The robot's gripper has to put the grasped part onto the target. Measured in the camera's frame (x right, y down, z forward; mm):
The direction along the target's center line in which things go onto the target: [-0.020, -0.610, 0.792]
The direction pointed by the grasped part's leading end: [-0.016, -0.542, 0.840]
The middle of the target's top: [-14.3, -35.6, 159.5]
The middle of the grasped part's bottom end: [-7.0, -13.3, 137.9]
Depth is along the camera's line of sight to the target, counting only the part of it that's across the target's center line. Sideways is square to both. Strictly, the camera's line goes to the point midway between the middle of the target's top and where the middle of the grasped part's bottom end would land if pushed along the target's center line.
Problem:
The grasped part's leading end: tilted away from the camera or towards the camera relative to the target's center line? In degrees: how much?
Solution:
Away, 4.7 degrees
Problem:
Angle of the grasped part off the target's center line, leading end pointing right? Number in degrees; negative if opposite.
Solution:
0.8
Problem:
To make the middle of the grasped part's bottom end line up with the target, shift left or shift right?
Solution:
Left
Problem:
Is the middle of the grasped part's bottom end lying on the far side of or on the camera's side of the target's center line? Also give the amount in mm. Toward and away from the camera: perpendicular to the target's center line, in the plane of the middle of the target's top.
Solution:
Far side, 3.8 mm
